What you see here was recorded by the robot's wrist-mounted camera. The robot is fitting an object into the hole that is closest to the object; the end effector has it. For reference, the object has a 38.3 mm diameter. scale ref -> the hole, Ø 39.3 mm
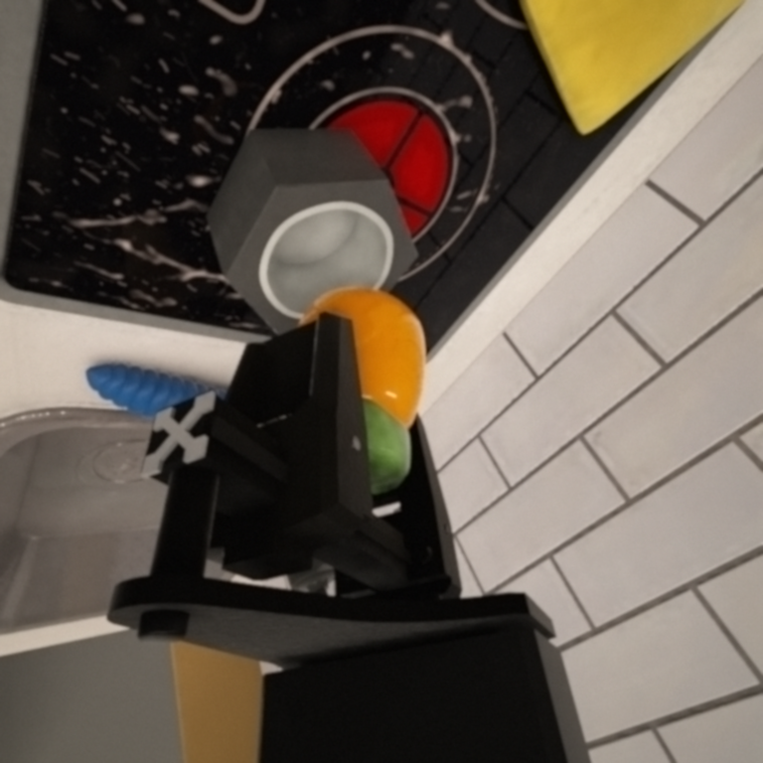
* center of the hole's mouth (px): [329, 267]
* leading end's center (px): [363, 319]
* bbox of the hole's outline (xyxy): [267, 208, 386, 314]
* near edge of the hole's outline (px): [303, 217]
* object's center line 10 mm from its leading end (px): [359, 347]
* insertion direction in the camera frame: [-0.37, -0.74, 0.56]
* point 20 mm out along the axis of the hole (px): [350, 309]
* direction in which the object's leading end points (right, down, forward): [0.11, -0.85, 0.52]
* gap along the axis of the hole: 22.3 mm
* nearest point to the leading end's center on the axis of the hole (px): [353, 315]
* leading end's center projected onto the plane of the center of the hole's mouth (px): [339, 272]
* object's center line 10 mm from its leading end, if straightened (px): [376, 343]
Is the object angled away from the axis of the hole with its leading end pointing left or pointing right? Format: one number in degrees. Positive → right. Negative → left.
+28
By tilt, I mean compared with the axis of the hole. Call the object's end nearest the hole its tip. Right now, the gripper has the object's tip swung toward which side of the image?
Right
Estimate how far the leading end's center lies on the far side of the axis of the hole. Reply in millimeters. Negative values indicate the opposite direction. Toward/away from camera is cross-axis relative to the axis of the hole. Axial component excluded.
+3.8
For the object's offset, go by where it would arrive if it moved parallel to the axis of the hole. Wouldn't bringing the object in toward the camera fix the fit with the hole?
Yes
